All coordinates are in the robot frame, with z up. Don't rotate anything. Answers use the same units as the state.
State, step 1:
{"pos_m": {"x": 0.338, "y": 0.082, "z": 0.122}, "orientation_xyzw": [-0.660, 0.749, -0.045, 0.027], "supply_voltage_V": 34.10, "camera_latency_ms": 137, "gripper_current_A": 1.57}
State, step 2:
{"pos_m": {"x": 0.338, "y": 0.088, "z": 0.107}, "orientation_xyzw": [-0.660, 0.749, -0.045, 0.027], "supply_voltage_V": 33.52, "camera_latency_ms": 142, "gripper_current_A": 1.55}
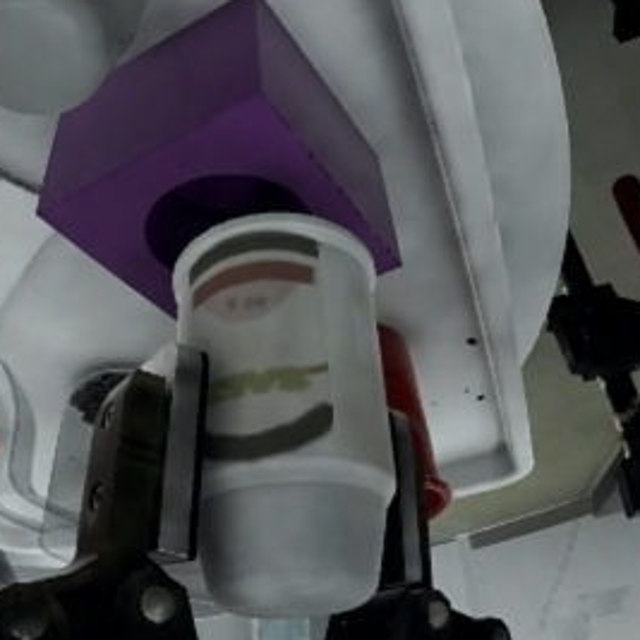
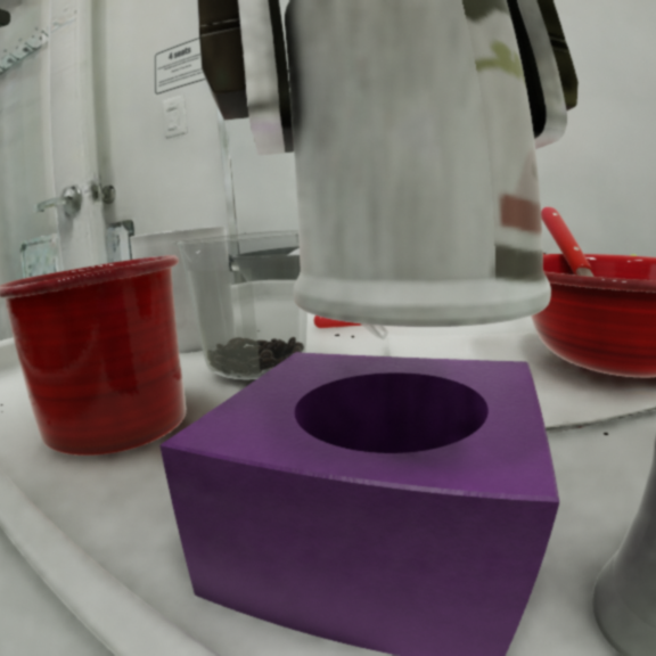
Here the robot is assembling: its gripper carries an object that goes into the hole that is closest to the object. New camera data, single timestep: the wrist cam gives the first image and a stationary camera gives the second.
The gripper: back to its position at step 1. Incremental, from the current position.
{"x": 0.000, "y": -0.006, "z": 0.015}
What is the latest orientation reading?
[-0.660, 0.749, -0.045, 0.027]
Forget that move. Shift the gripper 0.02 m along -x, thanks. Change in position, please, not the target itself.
{"x": -0.020, "y": 0.000, "z": 0.000}
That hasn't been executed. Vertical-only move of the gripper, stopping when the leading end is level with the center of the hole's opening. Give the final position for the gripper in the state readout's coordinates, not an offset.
{"x": 0.338, "y": 0.088, "z": 0.079}
